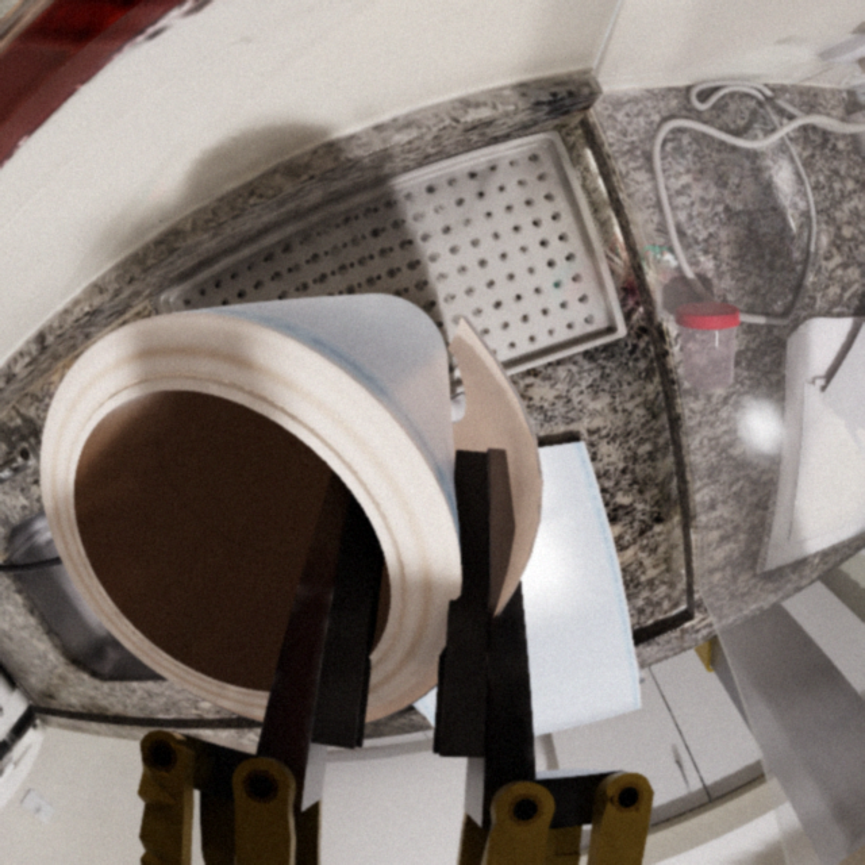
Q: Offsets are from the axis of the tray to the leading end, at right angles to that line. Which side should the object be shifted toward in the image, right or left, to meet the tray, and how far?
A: Left, 3 mm

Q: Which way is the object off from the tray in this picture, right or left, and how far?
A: Right, 3 mm

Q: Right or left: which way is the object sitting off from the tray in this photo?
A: right

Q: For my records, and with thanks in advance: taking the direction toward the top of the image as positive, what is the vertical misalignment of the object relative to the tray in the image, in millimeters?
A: -46 mm
